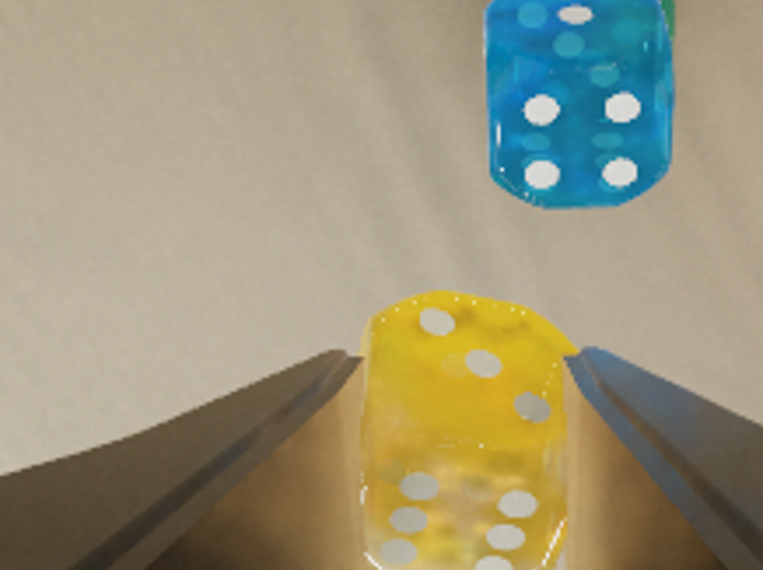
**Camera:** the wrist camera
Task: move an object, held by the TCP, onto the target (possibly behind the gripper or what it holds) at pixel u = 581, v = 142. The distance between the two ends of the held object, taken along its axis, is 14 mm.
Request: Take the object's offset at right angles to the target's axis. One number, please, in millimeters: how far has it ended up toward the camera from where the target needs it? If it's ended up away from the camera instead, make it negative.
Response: -5 mm

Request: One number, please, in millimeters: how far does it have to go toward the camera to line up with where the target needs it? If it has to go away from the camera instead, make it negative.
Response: +5 mm

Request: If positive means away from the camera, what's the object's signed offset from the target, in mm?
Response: +5 mm

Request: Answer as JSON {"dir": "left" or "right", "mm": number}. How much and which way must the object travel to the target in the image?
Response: {"dir": "right", "mm": 10}
